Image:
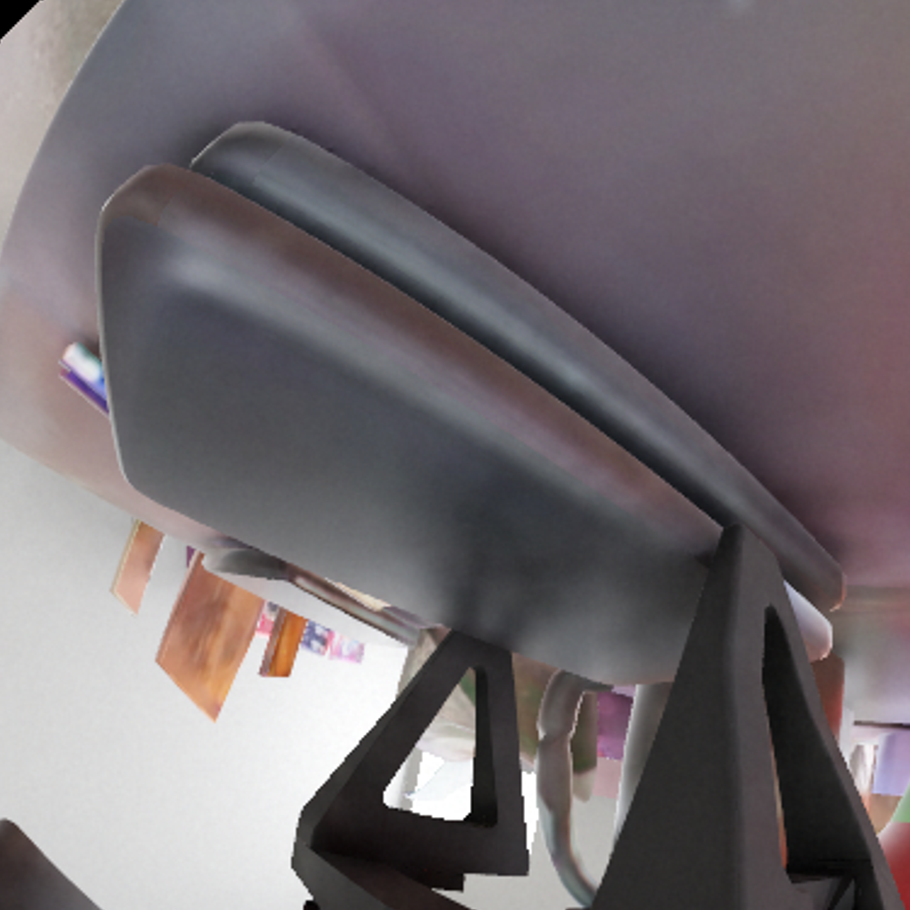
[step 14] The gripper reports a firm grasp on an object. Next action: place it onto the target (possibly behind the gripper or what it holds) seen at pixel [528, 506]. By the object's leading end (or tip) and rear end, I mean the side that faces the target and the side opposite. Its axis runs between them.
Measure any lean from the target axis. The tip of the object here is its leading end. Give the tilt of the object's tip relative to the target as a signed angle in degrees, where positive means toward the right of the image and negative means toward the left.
-2°

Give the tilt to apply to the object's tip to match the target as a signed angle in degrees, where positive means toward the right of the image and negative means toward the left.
+2°

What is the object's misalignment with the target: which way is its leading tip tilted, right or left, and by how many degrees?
Left, 2 degrees

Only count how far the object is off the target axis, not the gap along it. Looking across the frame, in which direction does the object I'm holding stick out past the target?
To the left.

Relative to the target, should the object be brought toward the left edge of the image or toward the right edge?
It should be brought toward the right edge.

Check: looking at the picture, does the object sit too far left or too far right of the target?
Too far left

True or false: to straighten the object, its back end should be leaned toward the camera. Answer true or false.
false

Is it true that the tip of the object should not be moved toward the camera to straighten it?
No
